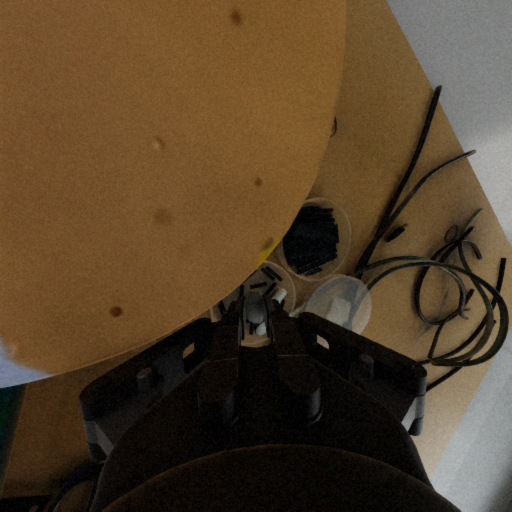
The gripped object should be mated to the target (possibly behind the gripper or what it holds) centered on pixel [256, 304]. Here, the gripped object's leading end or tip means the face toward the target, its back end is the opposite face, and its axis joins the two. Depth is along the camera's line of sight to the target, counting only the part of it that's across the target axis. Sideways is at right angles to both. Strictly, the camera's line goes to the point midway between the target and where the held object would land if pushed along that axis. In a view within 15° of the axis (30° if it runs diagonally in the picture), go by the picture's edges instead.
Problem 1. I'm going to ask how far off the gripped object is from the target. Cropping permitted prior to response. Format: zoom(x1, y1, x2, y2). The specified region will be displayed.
zoom(180, 190, 360, 370)
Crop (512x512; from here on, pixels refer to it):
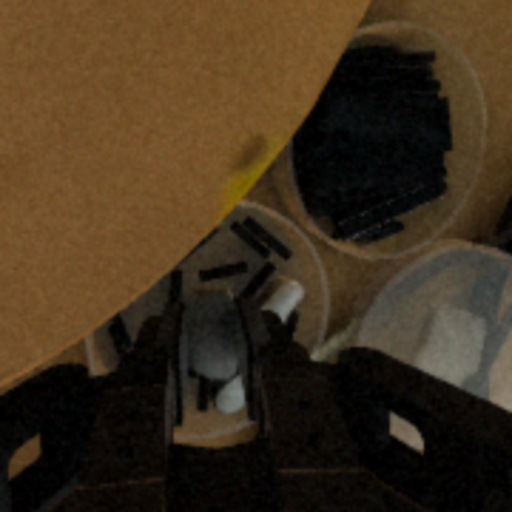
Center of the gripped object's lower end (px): (210, 327)
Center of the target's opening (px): (218, 324)
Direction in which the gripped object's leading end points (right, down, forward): [-0.03, -0.09, 1.00]
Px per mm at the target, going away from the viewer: 2.4
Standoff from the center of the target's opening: 3.4 mm
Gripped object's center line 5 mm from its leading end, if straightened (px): (215, 334)
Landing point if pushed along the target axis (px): (207, 323)
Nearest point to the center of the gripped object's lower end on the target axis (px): (221, 328)
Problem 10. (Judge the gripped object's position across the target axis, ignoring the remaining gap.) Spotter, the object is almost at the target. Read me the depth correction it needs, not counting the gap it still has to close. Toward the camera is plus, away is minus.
-2.8 mm
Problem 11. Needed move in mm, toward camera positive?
-2.8 mm
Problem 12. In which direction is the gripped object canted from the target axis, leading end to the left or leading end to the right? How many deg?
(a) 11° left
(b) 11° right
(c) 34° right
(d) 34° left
b
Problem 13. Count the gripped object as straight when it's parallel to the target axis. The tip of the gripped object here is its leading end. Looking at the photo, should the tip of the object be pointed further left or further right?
It should be pointed further left.
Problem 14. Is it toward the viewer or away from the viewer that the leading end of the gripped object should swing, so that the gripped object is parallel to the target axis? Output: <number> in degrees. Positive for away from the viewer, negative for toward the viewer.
-12
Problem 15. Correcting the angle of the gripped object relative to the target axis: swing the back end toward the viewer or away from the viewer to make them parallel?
Away
